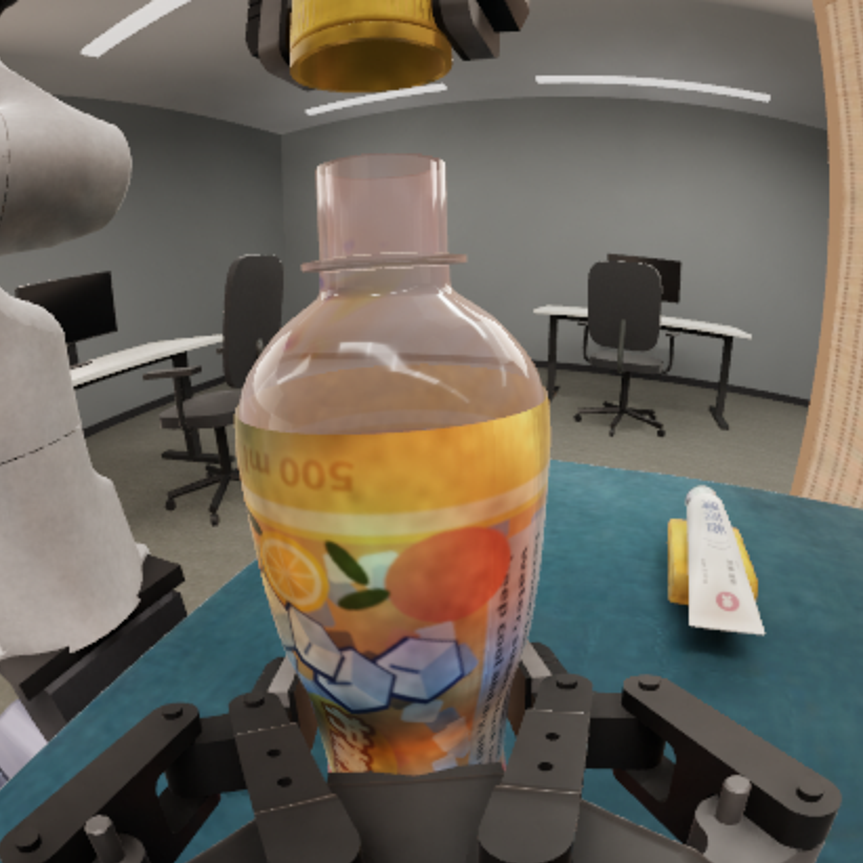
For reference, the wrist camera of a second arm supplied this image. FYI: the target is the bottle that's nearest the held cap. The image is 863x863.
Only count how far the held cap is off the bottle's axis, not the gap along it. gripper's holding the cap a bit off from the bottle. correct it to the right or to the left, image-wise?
to the right

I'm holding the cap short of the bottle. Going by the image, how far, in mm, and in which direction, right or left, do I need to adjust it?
1 mm, right

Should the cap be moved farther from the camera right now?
Yes

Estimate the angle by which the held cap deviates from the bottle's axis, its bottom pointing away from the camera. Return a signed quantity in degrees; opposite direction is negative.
0
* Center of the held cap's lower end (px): (371, 68)
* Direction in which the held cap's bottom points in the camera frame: [0.03, 0.87, 0.48]
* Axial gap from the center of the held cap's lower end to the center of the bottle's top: 0.021 m
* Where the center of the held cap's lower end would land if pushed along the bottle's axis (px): (372, 162)
